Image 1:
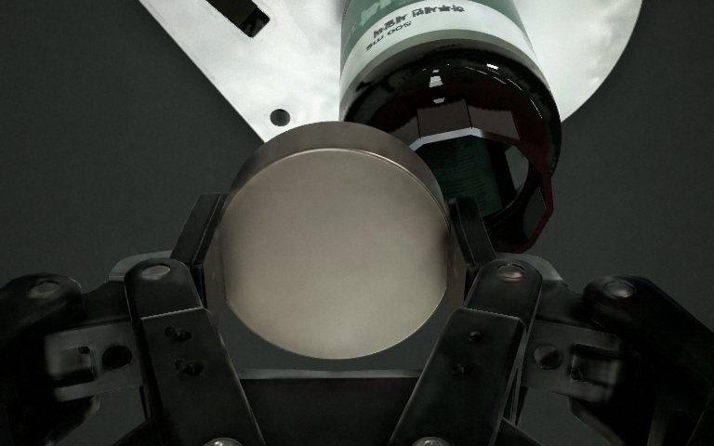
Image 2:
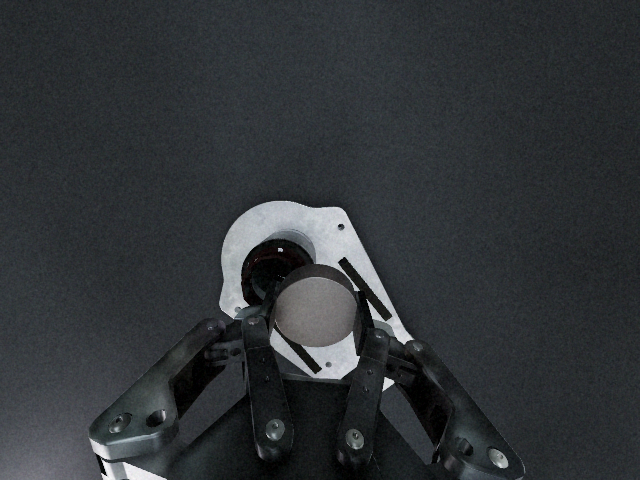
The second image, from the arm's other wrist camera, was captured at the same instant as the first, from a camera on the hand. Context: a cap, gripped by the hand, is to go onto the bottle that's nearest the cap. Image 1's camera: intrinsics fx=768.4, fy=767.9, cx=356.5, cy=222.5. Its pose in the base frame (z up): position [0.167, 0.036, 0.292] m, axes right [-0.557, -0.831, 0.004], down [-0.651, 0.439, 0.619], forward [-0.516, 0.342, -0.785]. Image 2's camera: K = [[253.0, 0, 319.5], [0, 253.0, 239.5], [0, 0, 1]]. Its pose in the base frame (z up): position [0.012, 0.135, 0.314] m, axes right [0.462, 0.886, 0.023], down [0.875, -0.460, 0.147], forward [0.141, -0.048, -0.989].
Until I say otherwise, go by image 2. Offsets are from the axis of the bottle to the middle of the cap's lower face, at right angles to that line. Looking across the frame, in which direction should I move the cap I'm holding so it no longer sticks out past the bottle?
To the left.

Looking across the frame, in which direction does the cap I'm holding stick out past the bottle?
To the right.

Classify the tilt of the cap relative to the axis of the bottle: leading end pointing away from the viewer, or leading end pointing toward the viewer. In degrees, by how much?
toward, 13°

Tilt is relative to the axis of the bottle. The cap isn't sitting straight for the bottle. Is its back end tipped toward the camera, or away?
Away
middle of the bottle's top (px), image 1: (460, 208)
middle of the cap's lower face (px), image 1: (335, 226)
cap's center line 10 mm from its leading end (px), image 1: (334, 245)
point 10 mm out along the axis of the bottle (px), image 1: (464, 233)
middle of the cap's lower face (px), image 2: (316, 298)
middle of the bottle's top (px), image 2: (273, 286)
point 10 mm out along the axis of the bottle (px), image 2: (271, 291)
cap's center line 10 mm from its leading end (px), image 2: (316, 307)
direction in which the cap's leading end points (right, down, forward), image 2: [0.00, -0.36, 0.93]
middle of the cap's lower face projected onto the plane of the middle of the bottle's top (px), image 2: (316, 293)
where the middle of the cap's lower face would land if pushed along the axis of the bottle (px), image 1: (336, 203)

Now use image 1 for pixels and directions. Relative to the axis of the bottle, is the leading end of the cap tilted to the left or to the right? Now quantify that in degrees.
left, 1°

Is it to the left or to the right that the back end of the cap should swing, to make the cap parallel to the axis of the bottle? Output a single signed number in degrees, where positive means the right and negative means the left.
-1
